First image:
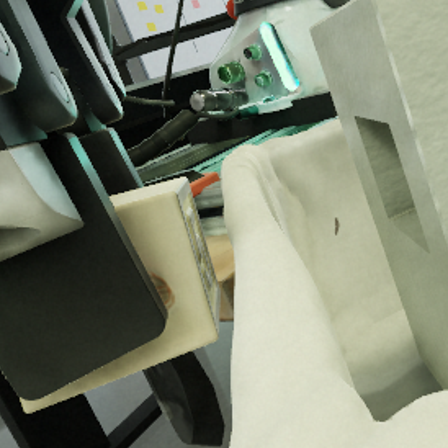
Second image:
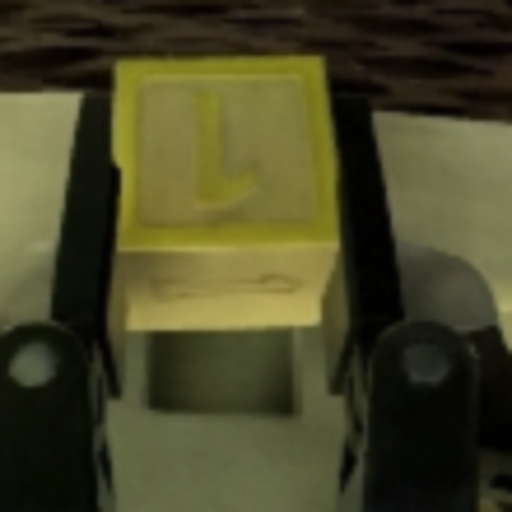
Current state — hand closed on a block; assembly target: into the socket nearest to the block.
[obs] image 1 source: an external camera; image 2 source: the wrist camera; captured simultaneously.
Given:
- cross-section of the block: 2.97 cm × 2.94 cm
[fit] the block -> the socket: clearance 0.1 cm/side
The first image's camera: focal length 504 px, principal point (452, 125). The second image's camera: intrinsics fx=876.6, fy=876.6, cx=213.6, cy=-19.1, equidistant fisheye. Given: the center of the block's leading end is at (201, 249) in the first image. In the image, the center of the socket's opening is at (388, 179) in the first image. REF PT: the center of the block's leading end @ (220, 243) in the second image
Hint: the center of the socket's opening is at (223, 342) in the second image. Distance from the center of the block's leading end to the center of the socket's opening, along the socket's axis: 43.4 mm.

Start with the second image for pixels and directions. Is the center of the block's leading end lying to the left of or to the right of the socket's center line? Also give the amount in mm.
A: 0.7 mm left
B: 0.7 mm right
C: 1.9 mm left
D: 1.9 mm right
C
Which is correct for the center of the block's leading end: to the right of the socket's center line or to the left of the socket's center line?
Left
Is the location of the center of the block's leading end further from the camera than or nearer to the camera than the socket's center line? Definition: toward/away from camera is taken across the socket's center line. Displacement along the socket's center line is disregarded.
Nearer
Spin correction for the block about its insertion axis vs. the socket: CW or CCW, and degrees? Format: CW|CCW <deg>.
CW 4
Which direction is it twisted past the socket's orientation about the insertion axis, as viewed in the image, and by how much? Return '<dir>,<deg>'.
counterclockwise,4
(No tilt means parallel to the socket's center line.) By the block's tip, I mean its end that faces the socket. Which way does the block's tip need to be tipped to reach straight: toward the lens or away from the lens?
Toward the lens, by 5°.
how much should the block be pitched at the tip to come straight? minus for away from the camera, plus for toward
+5°
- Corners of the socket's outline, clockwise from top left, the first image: (353, 115), (388, 123), (430, 255), (389, 221)
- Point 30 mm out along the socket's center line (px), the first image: (267, 228)
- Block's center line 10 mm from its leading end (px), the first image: (148, 266)
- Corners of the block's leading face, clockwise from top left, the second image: (129, 165), (303, 161), (320, 326), (126, 332)
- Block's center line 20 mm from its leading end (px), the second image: (222, 183)
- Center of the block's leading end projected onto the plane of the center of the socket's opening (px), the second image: (213, 350)
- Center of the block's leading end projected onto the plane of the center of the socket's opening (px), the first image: (389, 173)
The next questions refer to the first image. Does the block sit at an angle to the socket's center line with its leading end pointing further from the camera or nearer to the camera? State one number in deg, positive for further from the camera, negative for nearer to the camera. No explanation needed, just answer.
2
